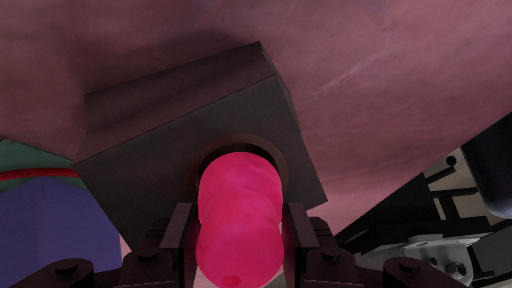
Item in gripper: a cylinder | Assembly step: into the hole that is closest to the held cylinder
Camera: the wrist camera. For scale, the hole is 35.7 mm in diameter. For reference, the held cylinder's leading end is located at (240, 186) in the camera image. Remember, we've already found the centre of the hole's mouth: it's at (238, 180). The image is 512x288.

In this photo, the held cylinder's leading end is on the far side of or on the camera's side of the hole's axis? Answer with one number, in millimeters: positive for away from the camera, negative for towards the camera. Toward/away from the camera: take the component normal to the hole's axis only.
-1.7
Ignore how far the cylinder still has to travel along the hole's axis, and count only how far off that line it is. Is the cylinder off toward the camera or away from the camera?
toward the camera
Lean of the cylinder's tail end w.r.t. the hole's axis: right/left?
Left
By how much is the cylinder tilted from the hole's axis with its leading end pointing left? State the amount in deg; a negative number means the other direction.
-6
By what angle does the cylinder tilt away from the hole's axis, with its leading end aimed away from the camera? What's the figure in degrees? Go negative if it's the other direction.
1
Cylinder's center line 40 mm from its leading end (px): (239, 247)
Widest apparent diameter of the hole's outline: 84 px
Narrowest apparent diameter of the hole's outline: 73 px
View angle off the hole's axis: 30°
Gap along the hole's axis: 7.8 mm
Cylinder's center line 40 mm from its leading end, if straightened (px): (254, 247)
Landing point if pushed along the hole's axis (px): (238, 177)
